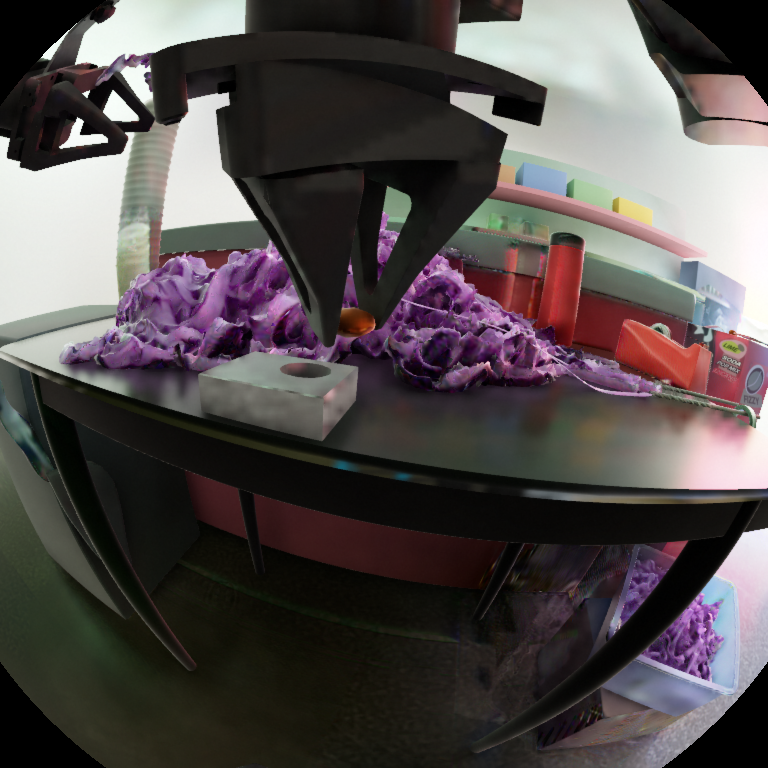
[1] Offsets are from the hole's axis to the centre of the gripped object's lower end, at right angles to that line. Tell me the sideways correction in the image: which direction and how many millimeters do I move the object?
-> Left, 17.0 mm
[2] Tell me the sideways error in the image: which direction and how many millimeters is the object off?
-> Right, 17.0 mm
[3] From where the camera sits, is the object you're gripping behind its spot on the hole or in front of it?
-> In front
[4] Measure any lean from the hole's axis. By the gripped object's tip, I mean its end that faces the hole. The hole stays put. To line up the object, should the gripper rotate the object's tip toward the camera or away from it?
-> Rotate the tip 2° toward the camera.
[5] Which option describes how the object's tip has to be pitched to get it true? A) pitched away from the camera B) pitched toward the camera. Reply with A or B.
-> B
